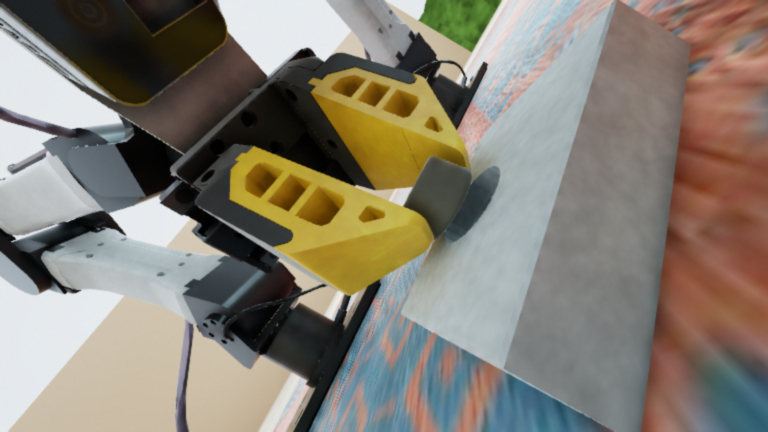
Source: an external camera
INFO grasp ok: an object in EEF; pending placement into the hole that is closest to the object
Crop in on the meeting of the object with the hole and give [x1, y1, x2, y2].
[390, 140, 550, 300]
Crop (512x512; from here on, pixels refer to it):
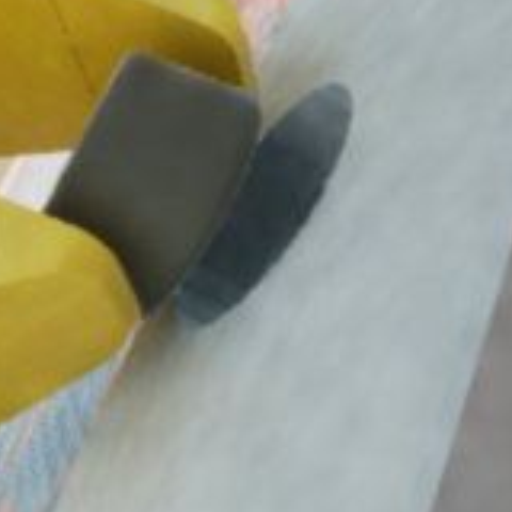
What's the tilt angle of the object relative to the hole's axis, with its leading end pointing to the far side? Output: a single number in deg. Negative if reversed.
-3.3
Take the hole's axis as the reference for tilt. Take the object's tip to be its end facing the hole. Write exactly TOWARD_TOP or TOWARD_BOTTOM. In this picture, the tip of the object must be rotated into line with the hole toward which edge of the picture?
TOWARD_BOTTOM
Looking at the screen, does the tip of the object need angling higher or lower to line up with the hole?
Lower
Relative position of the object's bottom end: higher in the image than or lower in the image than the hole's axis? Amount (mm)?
3 mm lower
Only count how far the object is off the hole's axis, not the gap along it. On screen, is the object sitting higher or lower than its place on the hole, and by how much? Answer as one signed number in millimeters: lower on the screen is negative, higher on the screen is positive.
-3 mm
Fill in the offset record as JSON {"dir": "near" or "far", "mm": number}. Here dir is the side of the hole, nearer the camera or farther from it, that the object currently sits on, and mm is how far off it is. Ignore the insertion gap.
{"dir": "far", "mm": 5}
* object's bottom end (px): [197, 214]
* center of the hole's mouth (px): [254, 206]
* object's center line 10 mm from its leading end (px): [109, 168]
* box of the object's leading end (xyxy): [136, 100, 269, 327]
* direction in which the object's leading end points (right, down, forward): [0.88, 0.46, -0.04]
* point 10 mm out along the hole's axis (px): [163, 153]
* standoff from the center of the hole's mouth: 3 mm
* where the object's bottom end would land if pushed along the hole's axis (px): [223, 229]
